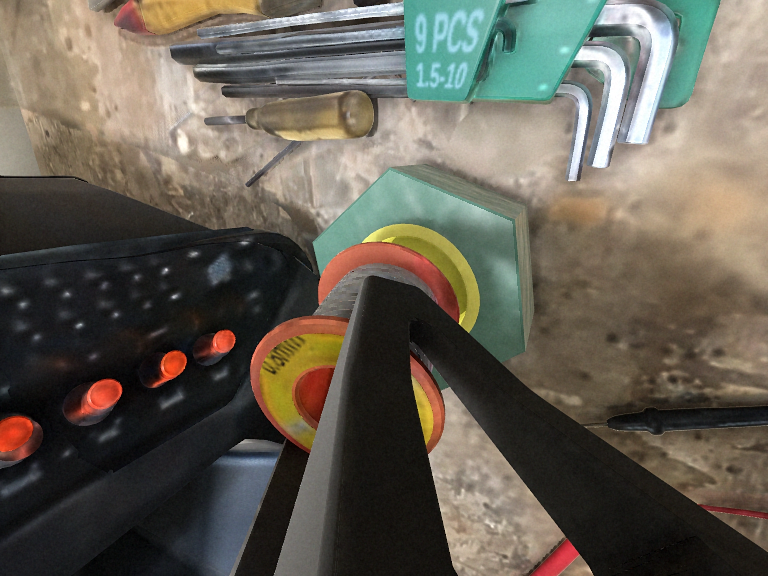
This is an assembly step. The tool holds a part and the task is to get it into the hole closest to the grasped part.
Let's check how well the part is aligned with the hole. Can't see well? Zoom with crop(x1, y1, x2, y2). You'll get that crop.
crop(210, 90, 540, 420)
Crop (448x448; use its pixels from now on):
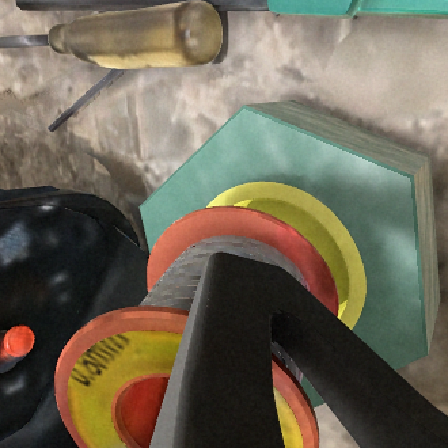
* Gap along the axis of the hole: 32 mm

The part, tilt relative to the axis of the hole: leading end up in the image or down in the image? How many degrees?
Up, 10.0°

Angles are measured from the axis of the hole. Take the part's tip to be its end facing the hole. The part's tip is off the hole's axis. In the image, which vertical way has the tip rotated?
Up
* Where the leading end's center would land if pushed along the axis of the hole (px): (286, 254)
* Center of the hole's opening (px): (270, 275)
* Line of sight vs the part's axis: 35.8°

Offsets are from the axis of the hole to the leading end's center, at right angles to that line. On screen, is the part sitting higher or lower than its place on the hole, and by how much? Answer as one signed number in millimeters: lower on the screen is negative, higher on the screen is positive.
+7 mm

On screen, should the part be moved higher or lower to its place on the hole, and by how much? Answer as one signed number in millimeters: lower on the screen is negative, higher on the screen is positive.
-7 mm
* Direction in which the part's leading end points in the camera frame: [0.25, -0.49, 0.83]

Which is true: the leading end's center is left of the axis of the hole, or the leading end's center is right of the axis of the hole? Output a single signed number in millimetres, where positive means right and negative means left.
5

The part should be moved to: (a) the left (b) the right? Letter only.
a
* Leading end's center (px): (240, 293)
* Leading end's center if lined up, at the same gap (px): (223, 317)

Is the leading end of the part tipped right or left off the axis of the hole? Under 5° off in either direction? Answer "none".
Left

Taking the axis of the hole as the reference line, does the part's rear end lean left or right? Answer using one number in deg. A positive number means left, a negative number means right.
-10.3
